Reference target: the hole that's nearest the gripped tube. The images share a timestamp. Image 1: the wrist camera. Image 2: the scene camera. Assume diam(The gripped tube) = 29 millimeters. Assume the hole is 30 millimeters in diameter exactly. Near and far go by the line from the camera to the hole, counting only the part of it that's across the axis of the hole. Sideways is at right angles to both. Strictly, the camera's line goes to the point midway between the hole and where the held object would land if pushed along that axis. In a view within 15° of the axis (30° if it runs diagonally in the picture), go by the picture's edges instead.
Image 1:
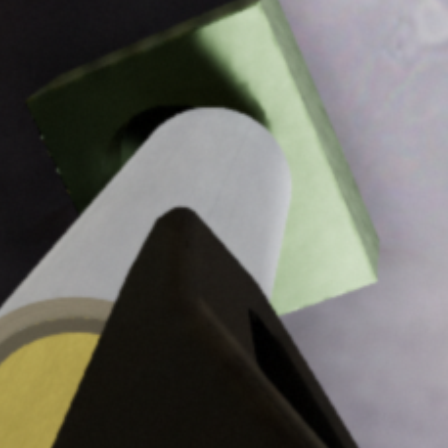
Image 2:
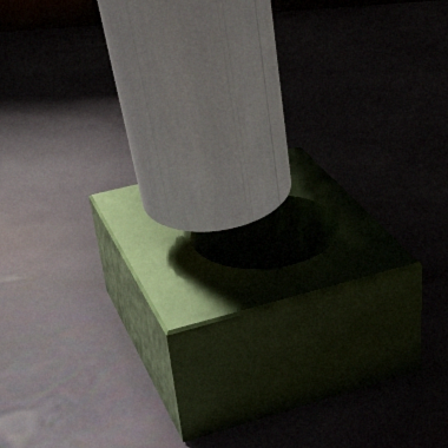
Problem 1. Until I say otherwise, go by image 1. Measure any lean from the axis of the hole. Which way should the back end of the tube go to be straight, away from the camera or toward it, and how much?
Away from the camera, 4 degrees.
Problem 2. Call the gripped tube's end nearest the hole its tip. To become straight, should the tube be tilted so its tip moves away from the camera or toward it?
It should be tilted so its tip moves toward the camera.
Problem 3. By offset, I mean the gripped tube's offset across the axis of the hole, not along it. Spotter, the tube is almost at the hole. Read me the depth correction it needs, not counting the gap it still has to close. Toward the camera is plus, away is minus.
-6.3 mm
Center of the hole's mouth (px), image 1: (176, 180)
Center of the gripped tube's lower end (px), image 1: (212, 185)
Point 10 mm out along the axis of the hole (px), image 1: (167, 195)
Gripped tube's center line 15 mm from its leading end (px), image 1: (202, 204)
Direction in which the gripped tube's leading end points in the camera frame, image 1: [0.16, -0.28, 0.95]
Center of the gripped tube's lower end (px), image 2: (216, 189)
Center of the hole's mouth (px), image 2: (264, 229)
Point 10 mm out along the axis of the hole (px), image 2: (261, 185)
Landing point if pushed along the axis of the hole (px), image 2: (221, 237)
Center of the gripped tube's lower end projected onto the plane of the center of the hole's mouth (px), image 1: (220, 169)
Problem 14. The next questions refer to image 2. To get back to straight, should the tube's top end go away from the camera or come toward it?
Away
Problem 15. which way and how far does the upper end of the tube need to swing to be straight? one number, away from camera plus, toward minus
+4°
